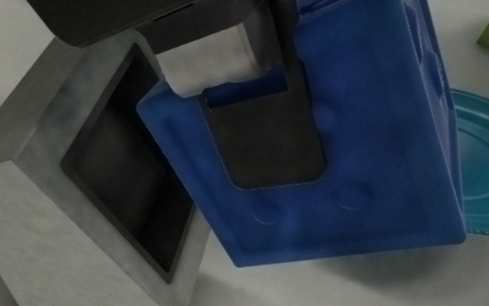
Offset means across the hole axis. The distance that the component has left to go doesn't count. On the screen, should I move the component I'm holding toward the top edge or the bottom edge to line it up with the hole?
bottom
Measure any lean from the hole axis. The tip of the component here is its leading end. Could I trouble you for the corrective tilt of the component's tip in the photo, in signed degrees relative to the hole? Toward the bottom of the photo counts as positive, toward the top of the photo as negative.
-4.8°
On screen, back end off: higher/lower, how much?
Higher, 4.8°
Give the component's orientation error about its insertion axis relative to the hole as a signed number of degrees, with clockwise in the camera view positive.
10.9°
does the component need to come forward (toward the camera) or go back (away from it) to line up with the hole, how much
back, 4.4 mm
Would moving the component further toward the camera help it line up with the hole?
No
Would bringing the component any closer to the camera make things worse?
Yes
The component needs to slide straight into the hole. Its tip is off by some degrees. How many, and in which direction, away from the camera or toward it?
3.5 degrees, away from the camera.
